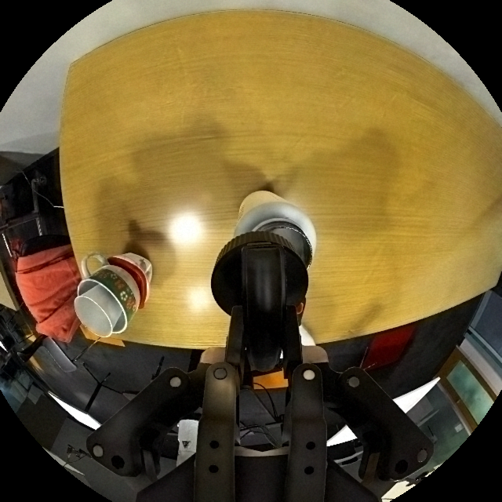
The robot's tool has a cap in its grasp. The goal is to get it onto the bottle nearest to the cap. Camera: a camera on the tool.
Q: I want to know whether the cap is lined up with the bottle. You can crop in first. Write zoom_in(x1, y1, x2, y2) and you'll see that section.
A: zoom_in(160, 190, 340, 370)
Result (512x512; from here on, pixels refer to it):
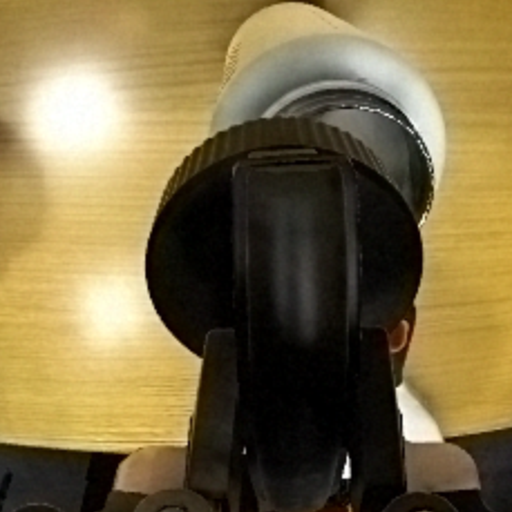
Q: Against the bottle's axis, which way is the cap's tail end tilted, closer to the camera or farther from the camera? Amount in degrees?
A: farther, 3°
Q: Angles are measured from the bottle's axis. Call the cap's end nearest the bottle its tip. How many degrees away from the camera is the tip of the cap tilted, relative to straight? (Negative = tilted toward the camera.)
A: -3°
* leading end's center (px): (281, 233)
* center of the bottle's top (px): (344, 195)
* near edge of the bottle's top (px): (322, 105)
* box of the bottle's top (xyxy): [250, 103, 435, 274]
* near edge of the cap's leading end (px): (246, 120)
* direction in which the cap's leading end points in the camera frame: [-0.02, -0.40, 0.91]
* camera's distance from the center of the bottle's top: 17.4 cm
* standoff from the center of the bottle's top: 20.7 mm
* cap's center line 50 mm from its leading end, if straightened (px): (295, 348)
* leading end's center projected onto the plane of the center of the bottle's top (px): (277, 203)
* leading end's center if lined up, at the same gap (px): (356, 224)
